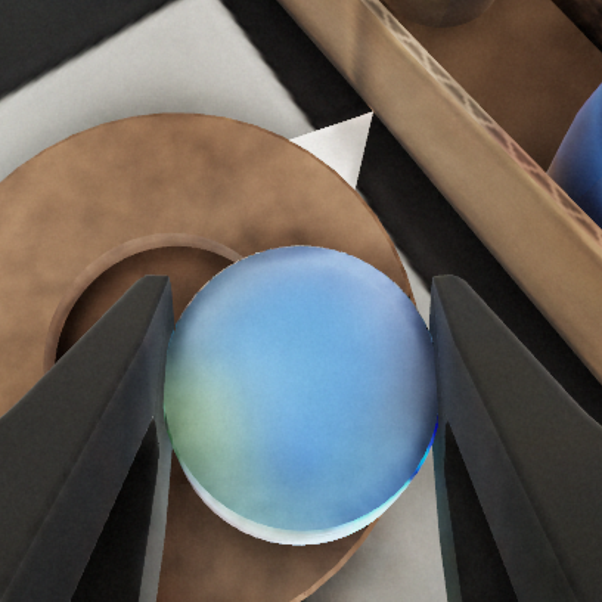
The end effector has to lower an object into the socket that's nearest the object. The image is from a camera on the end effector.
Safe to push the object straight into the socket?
Not yet. Tilt the object's upper end 6° toward the bottom of the picture, pivoting on its leading end. Shift the object 1.56 cm left and 0.63 cm toward the top of the picture. Then push it straight in.
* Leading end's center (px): [298, 402]
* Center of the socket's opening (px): [166, 353]
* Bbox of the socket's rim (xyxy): [44, 233, 288, 486]
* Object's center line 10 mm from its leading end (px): [301, 383]
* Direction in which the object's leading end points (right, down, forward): [-0.03, 0.50, 0.87]

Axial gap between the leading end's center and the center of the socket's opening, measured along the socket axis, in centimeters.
Can't tell exactly from nearly end-on: roughly 0.00 to 1.20 cm. A look from the side would help.
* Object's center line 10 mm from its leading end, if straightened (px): [301, 393]
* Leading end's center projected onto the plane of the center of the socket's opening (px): [297, 409]
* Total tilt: 6°
